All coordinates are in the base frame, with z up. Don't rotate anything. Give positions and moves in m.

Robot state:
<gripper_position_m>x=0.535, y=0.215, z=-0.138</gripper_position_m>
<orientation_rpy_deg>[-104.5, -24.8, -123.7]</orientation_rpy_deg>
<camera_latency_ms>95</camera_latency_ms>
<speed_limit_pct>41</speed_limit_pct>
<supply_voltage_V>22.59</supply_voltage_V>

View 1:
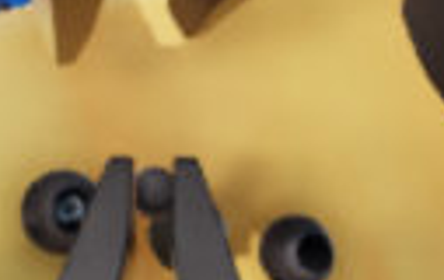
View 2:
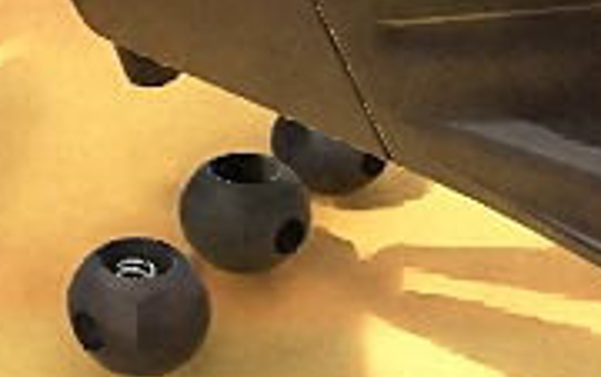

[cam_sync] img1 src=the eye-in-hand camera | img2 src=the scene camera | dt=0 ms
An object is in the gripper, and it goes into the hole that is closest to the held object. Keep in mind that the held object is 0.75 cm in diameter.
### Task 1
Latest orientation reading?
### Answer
[-104.5, -24.8, -123.7]
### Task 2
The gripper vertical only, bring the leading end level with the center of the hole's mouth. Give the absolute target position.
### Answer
x=0.535, y=0.215, z=-0.160
